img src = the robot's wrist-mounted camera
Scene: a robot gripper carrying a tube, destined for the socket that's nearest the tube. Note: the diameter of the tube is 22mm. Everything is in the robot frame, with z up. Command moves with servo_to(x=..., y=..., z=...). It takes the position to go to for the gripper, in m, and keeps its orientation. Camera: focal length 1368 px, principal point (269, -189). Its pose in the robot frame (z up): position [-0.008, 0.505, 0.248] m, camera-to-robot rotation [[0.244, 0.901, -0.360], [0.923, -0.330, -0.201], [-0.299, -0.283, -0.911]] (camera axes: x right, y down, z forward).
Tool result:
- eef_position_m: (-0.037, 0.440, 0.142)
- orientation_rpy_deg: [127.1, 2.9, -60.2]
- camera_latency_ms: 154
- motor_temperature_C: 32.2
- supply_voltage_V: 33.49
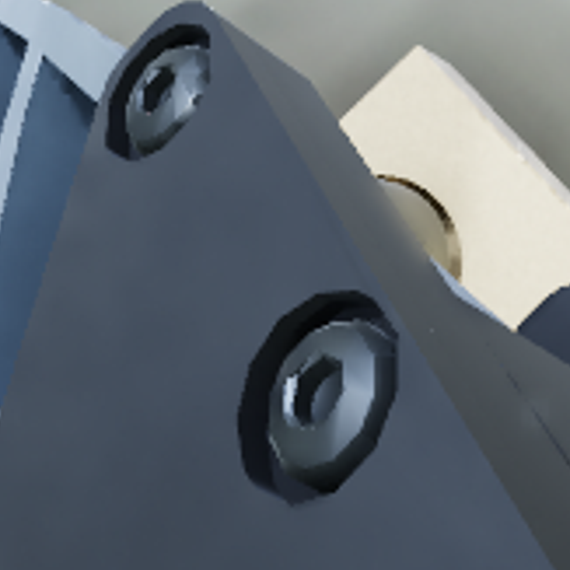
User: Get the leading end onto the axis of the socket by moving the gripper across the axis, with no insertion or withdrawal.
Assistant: servo_to(x=-0.037, y=0.440, z=0.142)
